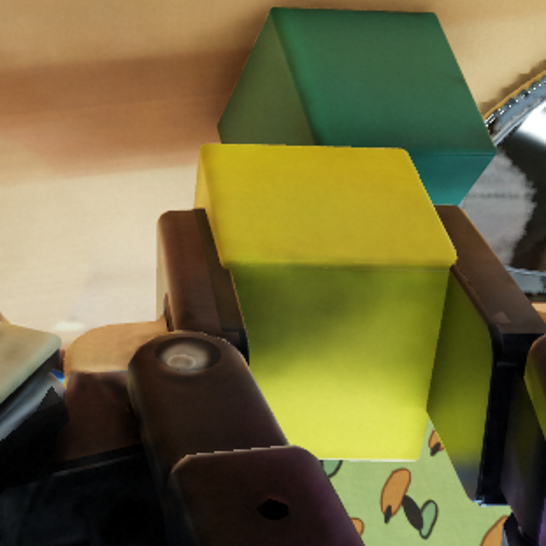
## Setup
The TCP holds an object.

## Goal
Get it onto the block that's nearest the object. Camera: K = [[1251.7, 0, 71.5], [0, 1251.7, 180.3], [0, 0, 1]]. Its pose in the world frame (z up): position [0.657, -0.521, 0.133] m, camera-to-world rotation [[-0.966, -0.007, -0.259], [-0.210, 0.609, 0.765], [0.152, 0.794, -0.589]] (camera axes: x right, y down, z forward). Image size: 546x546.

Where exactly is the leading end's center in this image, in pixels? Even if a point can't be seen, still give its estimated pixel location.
(289, 238)

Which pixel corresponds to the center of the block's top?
(372, 212)

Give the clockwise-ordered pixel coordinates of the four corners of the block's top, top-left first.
(320, 149), (502, 152), (416, 265), (252, 267)

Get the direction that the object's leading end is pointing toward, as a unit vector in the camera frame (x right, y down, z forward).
[-0.01, -0.51, 0.86]

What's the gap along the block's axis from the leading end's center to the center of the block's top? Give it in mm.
8.9 mm

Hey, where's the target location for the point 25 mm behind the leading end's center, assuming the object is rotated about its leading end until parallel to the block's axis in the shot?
(338, 395)

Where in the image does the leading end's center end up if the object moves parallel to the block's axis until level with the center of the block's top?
(274, 188)

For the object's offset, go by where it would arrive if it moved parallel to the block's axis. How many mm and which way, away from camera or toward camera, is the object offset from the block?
14.7 mm toward the camera.

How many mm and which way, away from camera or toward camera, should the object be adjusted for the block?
14.7 mm away from the camera.

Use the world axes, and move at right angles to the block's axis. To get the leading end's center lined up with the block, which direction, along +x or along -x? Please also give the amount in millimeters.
-x, 18.6 mm

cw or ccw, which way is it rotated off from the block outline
ccw

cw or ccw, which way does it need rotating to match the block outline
cw

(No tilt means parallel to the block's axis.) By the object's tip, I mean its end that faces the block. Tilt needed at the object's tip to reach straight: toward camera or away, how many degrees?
Toward, 24.0°

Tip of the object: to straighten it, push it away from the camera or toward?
Toward

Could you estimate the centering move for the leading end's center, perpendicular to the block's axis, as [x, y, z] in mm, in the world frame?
[-18.6, 5.8, 0.0]

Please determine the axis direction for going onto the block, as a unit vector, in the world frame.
[0.00, 0.00, -1.00]

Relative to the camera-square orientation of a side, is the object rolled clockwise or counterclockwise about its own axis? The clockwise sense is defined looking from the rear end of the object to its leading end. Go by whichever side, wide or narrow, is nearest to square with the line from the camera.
clockwise
